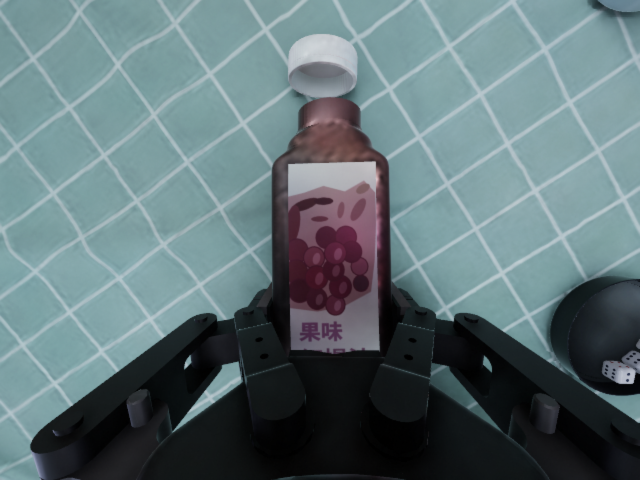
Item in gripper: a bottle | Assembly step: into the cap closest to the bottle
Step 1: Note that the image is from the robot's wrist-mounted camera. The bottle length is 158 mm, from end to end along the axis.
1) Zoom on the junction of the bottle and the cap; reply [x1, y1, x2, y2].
[140, 0, 500, 360]
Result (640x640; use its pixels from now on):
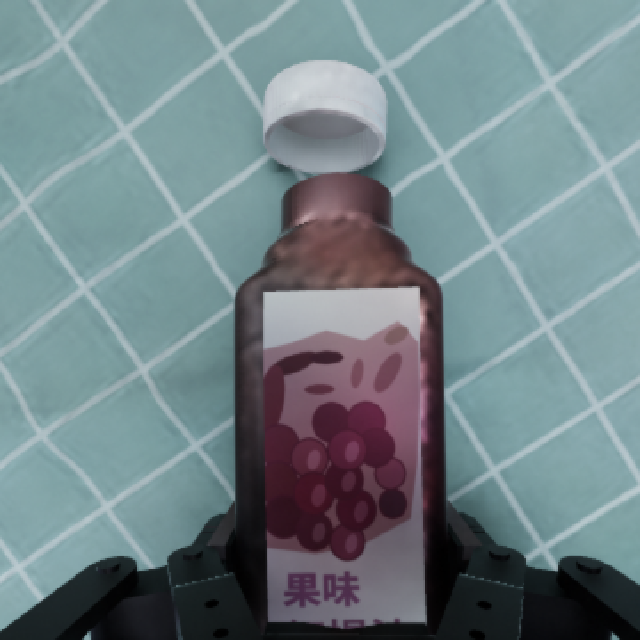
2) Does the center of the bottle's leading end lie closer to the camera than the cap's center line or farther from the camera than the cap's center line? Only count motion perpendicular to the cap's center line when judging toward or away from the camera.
closer
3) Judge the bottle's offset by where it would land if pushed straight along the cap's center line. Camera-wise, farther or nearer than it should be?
Nearer
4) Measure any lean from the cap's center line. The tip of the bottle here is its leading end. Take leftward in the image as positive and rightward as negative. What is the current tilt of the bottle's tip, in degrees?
3°
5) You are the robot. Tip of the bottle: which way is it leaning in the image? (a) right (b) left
b
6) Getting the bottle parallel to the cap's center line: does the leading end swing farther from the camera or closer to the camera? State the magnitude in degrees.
9 deg closer
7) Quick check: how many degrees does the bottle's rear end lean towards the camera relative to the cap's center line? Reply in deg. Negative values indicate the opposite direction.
9
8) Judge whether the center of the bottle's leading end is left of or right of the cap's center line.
right
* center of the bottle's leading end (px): (336, 206)
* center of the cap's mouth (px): (324, 146)
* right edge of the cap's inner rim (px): (379, 147)
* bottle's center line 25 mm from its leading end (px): (337, 283)
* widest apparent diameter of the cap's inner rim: 110 px
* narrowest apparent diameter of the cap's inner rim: 58 px
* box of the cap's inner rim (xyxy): [269, 113, 379, 171]
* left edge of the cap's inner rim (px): (269, 144)
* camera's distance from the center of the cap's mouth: 17.3 cm
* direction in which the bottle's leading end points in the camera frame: [-0.02, -1.00, 0.04]
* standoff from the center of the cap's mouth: 22.2 mm
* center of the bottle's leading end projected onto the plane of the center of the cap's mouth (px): (338, 133)
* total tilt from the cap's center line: 9 deg
